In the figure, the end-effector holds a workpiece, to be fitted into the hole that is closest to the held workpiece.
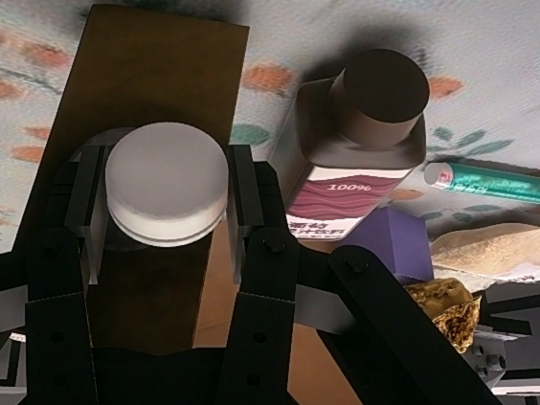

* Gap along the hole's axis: 7.0 mm
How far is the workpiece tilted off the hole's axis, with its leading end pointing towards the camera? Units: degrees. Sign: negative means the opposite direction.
14
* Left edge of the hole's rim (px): (64, 195)
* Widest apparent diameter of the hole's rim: 123 px
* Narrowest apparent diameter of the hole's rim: 114 px
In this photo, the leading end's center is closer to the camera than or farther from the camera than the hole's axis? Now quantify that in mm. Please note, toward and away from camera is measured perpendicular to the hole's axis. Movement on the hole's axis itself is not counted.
7.2 mm closer
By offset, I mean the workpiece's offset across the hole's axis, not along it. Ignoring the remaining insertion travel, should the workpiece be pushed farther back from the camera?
Yes.
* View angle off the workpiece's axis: 34 deg
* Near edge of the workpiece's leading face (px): (177, 247)
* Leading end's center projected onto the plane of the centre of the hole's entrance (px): (168, 201)
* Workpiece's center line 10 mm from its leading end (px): (167, 175)
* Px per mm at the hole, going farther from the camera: 2.9
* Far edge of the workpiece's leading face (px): (159, 147)
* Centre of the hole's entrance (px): (125, 186)
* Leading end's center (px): (167, 193)
